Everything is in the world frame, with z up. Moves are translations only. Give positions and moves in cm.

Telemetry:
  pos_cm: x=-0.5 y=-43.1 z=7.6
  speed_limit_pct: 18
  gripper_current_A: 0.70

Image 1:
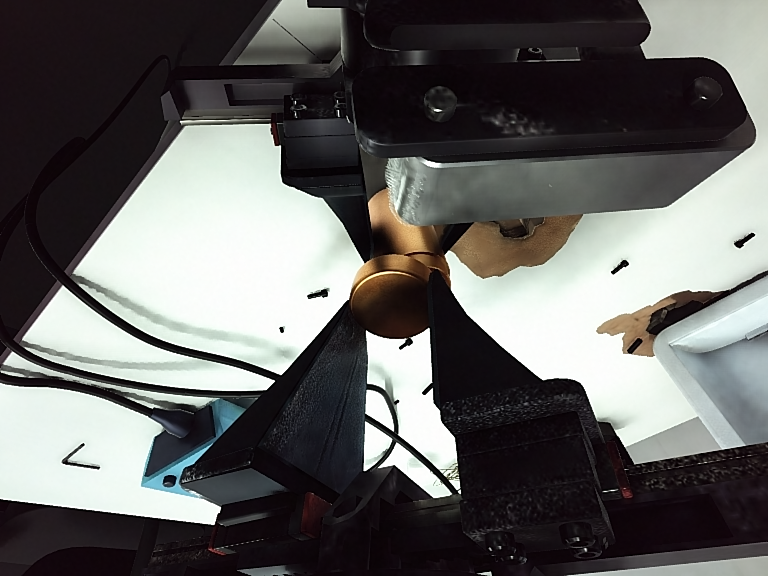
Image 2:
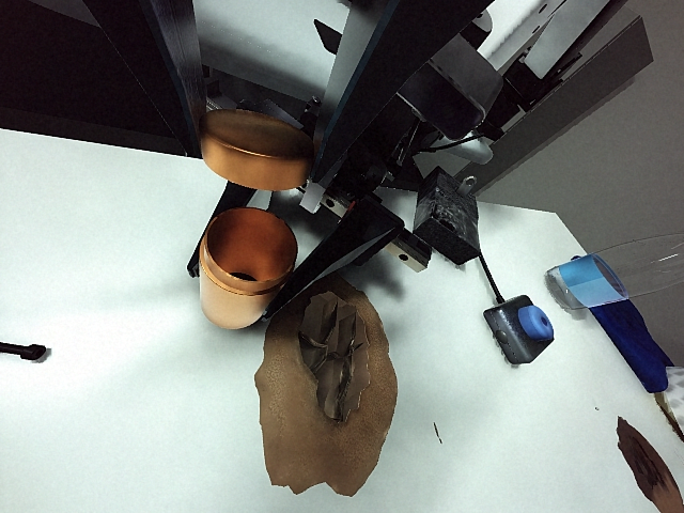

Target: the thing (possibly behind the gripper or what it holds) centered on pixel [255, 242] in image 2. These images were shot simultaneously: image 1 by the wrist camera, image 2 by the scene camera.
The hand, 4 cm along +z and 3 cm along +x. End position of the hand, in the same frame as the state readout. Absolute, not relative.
x=2.5 y=-43.1 z=11.6
